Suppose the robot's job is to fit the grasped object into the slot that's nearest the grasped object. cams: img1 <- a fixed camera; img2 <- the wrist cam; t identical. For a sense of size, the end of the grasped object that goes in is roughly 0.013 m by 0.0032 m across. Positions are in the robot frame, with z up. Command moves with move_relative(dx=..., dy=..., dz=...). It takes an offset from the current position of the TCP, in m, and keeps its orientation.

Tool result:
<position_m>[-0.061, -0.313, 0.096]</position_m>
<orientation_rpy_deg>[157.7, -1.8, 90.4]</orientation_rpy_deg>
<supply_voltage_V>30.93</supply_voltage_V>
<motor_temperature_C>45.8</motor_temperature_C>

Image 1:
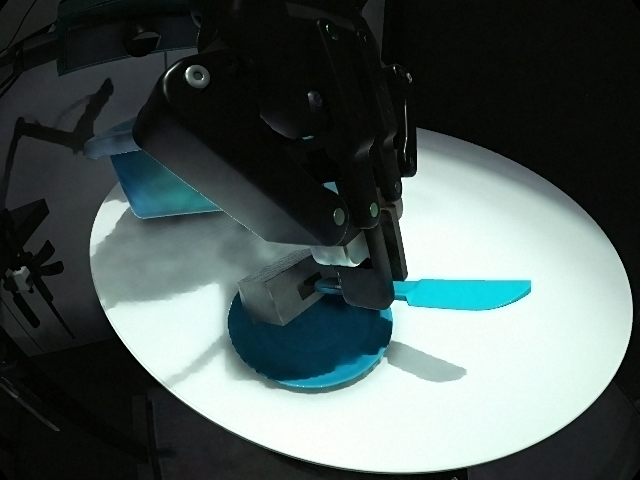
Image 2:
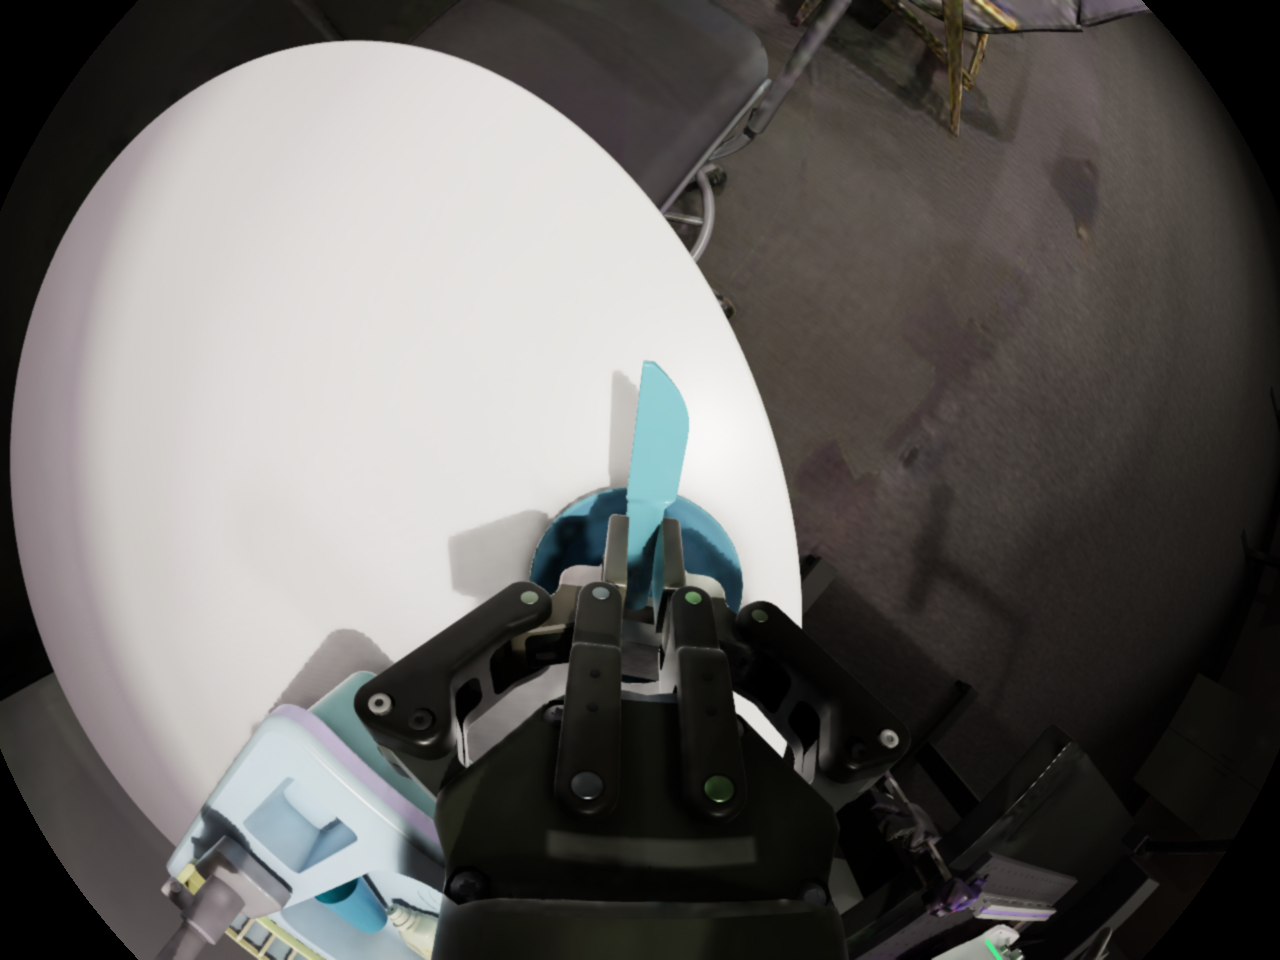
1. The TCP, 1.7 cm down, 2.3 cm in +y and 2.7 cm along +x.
move_relative(dx=0.027, dy=0.023, dz=-0.017)
